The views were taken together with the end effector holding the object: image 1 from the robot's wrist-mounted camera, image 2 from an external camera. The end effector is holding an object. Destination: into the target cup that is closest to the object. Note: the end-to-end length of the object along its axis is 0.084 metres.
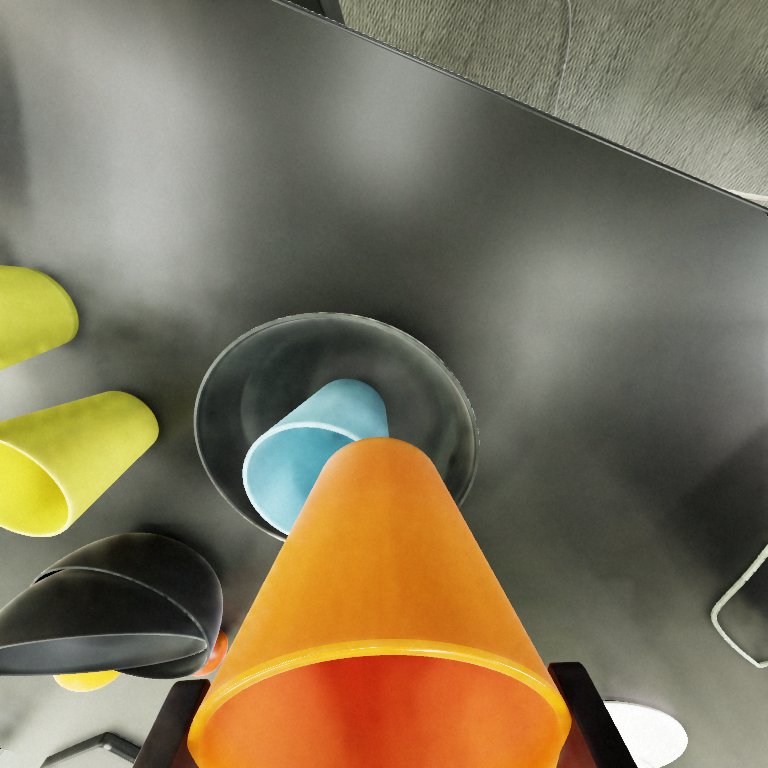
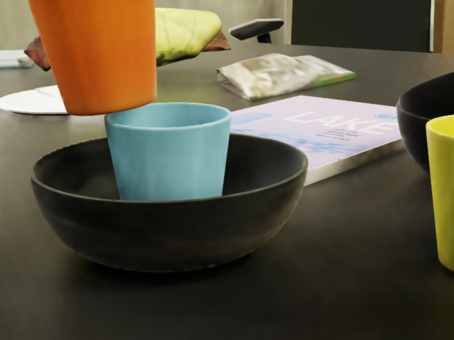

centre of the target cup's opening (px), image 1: [317, 490]
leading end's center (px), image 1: [379, 486]
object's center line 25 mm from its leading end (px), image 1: [379, 530]
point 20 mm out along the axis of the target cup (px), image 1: [304, 522]
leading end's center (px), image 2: [112, 106]
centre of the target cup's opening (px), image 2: [168, 114]
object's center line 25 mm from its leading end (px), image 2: [104, 65]
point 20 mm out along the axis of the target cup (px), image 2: [166, 81]
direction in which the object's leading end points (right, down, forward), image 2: [0.14, 0.96, 0.26]
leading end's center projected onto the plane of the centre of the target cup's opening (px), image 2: [112, 115]
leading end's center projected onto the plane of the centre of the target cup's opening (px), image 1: [380, 477]
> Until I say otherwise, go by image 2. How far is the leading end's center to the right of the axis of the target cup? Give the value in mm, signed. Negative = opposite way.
-33.5
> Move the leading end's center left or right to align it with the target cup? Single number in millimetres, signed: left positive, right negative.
-33.5
